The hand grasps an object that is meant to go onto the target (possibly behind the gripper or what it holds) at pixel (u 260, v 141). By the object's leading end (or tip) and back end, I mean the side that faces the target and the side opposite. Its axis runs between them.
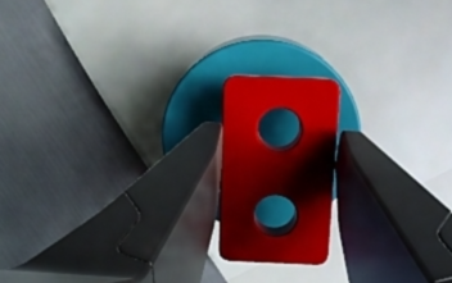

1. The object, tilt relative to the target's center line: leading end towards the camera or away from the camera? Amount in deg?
7° away
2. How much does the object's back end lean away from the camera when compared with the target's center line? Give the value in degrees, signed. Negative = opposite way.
-7
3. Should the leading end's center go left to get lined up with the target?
yes
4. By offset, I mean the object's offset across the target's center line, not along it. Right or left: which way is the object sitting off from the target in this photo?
right
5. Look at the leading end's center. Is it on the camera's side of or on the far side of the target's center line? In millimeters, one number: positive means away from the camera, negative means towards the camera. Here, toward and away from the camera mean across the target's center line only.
3.2
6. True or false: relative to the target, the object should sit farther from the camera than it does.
False
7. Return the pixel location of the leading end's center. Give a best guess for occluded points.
(276, 167)
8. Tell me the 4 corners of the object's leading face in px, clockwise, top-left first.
(225, 74), (336, 77), (324, 254), (220, 250)
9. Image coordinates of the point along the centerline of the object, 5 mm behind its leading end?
(277, 171)
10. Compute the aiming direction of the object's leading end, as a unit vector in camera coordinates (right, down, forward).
[0.03, -0.19, 0.98]
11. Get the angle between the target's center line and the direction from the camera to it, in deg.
17
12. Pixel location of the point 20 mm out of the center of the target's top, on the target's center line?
(261, 168)
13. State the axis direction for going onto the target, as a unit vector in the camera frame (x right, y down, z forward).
[0.03, -0.30, 0.95]
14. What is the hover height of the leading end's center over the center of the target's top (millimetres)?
11.1
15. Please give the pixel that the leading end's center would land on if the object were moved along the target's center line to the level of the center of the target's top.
(274, 152)
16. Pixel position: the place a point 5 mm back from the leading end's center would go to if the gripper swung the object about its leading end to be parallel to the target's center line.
(277, 174)
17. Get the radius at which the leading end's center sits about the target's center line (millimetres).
4.6
